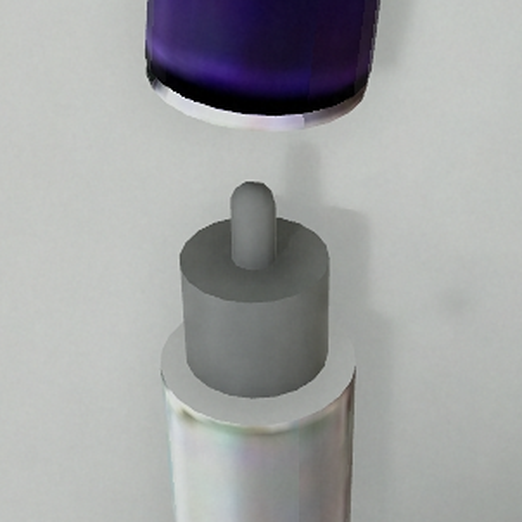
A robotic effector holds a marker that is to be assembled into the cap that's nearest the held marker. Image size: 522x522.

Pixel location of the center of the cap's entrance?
[256, 72]
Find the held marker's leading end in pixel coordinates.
[252, 184]
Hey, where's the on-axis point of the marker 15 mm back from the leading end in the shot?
[257, 375]
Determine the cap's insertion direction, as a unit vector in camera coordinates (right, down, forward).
[0.06, -0.81, -0.58]
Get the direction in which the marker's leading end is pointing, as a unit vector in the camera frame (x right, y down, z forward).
[-0.04, -0.84, -0.54]
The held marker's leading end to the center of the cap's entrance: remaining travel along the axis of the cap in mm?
6.6 mm
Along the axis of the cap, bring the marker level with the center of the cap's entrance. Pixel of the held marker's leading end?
[261, 88]
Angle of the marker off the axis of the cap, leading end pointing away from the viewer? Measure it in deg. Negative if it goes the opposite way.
2
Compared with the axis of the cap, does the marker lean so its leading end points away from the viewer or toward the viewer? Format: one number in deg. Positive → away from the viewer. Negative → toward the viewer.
2
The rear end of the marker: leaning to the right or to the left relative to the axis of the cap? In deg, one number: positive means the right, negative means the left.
6
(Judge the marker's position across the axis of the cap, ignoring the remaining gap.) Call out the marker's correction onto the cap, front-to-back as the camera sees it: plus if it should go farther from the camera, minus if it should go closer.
+1.8 mm
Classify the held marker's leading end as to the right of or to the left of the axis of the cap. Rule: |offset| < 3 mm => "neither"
neither
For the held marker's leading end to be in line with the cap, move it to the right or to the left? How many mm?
Left, 0.3 mm
